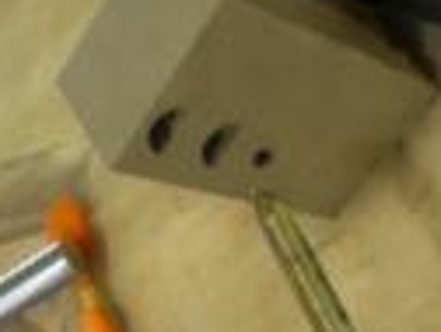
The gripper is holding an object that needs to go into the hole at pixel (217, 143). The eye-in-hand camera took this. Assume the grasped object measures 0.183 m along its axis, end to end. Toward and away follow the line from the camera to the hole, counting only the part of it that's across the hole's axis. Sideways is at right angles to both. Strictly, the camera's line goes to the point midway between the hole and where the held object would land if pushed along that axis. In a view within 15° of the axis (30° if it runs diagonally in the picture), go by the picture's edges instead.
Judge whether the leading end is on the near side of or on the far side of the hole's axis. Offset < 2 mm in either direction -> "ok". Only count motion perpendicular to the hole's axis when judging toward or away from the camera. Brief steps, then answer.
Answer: Leading end at (255,189), hole at (217,143)
Gap along the axis ≈ 27.3 mm
Pushed straight in, it lands at (206,127)
Its miss has a component of 19.3 px to the near side
Scale that way ≈ 2.36 px/mm
Offset = 19.3 / 2.36 = 8.2 mm
=> Near side
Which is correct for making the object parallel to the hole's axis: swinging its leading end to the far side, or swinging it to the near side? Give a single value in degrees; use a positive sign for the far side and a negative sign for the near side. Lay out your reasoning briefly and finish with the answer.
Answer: Leading end at (255,189)
30 mm back along its center line: (308,283)
If it were straight, that would be at (318,269)
The difference has a component of 5.9 px to the far side
At about 2.08 px/mm, that's 5.9 / 2.08 = 2.8 mm
Its tail end leans asin(2.8 / 30) = 5° that way, so its leading end points to the near side
=> 5
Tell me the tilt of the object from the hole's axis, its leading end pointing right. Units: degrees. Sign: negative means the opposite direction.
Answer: 8
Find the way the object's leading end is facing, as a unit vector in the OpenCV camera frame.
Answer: [-0.38, -0.67, 0.63]
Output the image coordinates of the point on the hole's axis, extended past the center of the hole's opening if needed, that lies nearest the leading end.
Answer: (265,205)
